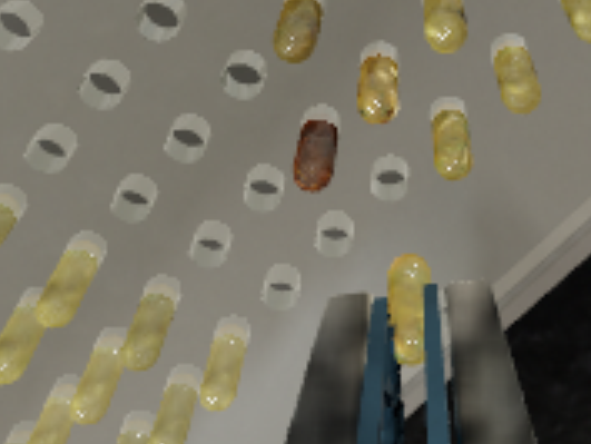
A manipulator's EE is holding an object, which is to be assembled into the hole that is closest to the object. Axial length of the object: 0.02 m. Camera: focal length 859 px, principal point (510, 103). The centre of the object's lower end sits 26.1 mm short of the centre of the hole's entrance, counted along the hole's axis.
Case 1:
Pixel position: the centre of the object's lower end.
(409, 261)
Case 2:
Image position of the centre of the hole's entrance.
(390, 186)
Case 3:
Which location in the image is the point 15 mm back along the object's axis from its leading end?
(411, 334)
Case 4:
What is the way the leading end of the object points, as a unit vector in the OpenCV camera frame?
[-0.13, -0.46, 0.88]
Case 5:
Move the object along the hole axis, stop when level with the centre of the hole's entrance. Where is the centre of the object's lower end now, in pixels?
(407, 168)
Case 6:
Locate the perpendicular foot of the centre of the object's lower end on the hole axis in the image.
(388, 282)
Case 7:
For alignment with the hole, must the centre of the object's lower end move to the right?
No
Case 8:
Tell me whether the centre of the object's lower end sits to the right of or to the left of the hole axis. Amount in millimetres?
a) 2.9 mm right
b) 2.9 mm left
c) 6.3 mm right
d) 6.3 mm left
a
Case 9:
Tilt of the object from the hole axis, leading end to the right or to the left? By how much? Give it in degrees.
Left, 1 deg
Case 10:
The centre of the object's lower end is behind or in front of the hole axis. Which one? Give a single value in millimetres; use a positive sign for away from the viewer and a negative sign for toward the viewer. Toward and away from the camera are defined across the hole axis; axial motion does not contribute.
-3.7
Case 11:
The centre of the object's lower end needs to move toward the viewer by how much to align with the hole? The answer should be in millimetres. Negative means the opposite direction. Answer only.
-3.7
